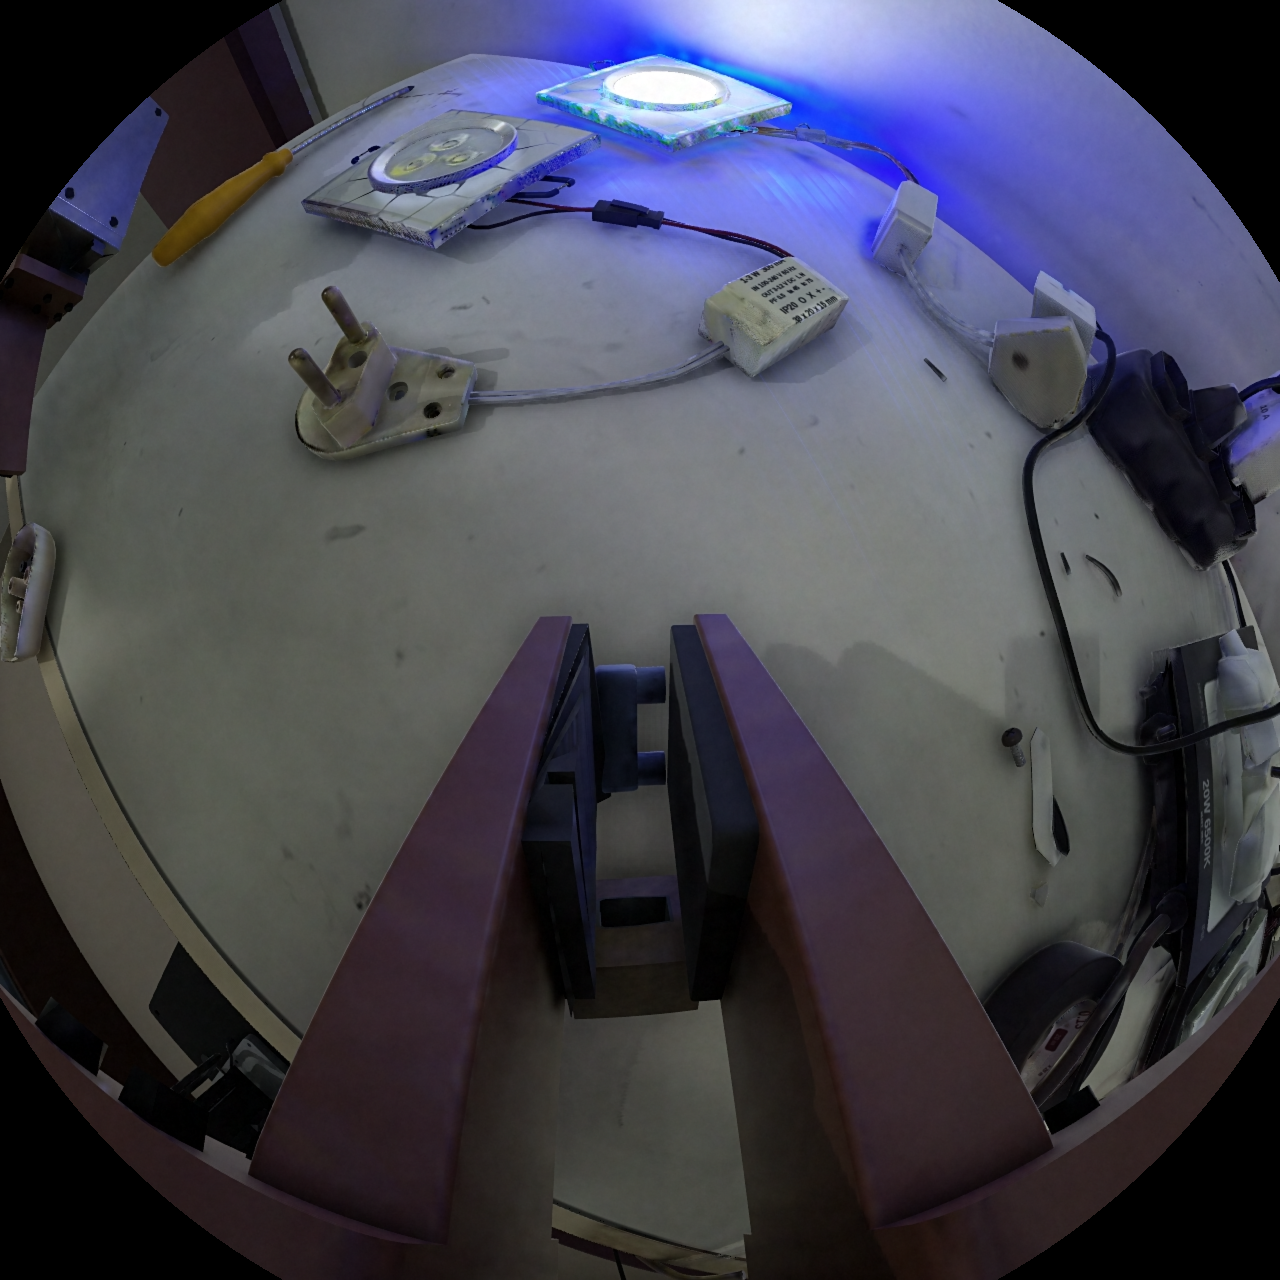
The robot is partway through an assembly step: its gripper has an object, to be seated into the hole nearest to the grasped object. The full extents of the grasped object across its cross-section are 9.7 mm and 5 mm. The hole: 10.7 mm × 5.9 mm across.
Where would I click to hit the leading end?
[631, 787]
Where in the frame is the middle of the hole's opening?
[633, 911]
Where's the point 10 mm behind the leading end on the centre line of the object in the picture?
[630, 724]
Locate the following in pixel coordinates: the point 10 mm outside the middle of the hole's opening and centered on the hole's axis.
[633, 866]
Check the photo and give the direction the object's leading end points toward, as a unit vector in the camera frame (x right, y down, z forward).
[0.02, 0.98, 0.20]
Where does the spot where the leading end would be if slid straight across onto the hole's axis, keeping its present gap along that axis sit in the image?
[633, 822]
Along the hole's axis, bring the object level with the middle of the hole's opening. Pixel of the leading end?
[632, 874]
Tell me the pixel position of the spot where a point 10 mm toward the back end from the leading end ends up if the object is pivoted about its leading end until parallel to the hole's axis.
[631, 727]
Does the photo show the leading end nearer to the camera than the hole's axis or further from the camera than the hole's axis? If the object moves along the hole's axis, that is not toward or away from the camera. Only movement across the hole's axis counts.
Further
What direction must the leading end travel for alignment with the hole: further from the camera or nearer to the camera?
Nearer
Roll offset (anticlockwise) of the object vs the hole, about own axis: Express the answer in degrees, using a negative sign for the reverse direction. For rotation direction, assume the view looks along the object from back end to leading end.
-2
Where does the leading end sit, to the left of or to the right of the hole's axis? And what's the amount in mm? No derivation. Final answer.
Left, 0.3 mm
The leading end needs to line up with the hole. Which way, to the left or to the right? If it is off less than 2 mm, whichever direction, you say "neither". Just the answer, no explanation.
neither
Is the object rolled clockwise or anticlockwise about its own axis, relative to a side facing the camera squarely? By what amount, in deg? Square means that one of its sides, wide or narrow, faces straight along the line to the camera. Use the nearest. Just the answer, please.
Anticlockwise, 3 degrees
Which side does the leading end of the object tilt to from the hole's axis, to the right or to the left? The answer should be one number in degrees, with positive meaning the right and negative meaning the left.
+1
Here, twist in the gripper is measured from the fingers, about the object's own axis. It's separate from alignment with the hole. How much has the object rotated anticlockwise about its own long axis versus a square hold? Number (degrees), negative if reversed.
+3
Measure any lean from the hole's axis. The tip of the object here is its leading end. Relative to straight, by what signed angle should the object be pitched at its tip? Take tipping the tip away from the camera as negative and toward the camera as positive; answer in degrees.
-7°
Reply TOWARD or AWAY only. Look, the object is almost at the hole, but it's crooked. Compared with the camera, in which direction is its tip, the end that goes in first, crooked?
TOWARD
